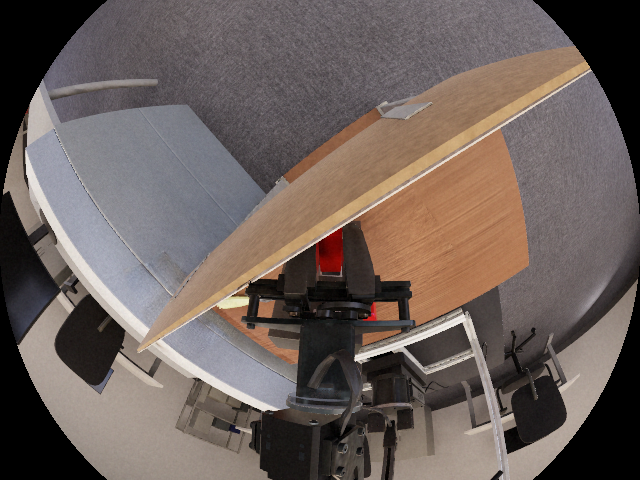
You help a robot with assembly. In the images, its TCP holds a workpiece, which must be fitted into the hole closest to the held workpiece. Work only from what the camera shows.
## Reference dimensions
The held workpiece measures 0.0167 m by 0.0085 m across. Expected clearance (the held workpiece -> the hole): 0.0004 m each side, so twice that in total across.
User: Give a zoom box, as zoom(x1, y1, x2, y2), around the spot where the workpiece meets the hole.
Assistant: zoom(270, 200, 370, 300)
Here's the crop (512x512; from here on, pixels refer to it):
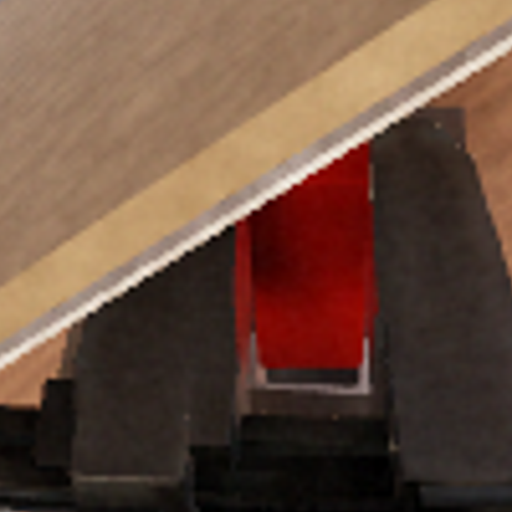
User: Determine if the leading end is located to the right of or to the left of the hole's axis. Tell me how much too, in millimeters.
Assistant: 0.1 mm right
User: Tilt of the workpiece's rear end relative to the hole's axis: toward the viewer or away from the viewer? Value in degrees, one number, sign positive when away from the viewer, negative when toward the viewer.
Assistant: -5
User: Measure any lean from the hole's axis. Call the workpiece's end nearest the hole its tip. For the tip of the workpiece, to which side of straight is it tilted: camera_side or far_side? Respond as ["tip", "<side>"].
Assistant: ["tip", "far_side"]
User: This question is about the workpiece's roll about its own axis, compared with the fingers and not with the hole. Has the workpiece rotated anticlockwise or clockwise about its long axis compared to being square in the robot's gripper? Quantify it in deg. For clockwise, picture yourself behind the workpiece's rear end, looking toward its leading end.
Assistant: 0°
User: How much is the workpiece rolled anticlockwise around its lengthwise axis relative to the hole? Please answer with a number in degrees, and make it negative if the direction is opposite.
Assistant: 3
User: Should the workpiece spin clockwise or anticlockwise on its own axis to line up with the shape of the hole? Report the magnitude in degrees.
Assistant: 3° clockwise
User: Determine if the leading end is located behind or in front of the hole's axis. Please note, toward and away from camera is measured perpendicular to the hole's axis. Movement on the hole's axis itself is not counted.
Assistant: In front
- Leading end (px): (310, 346)
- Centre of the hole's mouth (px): (310, 362)
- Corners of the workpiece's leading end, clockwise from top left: (259, 323), (362, 324), (362, 369), (257, 369)
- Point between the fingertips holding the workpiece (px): (308, 164)
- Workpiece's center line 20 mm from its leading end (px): (309, 279)
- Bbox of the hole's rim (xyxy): [256, 337, 362, 387]
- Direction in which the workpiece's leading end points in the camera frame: [0.05, 0.60, 0.80]
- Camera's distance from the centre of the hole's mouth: 19.4 cm
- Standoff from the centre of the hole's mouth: 11.0 mm
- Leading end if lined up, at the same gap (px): (310, 325)
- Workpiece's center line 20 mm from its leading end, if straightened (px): (310, 269)
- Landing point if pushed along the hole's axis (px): (310, 383)
